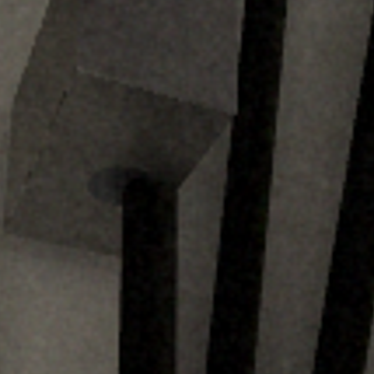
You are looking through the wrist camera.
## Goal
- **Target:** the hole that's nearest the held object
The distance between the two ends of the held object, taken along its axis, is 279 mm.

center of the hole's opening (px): (122, 186)
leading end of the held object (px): (150, 192)
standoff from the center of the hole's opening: 2.1 mm
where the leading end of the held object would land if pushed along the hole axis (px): (150, 186)
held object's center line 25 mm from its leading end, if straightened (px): (149, 261)
